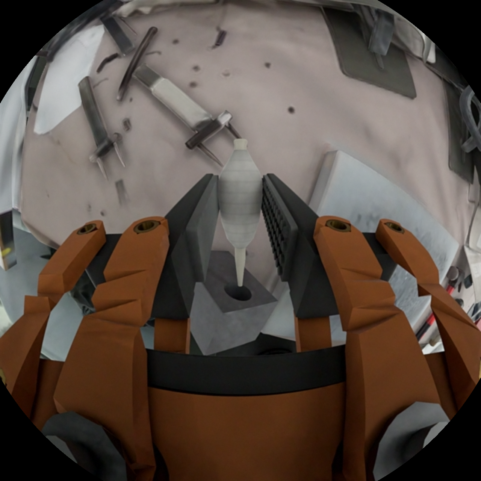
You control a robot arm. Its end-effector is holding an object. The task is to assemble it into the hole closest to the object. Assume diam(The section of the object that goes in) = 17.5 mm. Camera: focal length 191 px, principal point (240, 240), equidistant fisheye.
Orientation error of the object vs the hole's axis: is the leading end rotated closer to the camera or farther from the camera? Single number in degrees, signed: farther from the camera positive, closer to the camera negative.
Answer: 5.2

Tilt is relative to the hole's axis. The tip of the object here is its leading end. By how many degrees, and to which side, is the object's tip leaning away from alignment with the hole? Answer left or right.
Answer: 19.0 degrees, right

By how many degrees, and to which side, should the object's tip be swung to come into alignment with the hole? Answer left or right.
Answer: 19.0 degrees, left

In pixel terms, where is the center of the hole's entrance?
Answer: (237, 291)

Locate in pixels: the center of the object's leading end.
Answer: (240, 285)

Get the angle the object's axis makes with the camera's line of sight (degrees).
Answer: 55.6

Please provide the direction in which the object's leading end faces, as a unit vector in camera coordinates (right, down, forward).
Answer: [0.00, 0.93, 0.36]

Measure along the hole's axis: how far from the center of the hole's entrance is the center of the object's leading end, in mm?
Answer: 4.4 mm

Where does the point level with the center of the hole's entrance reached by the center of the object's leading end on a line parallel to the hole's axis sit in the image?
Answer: (237, 290)
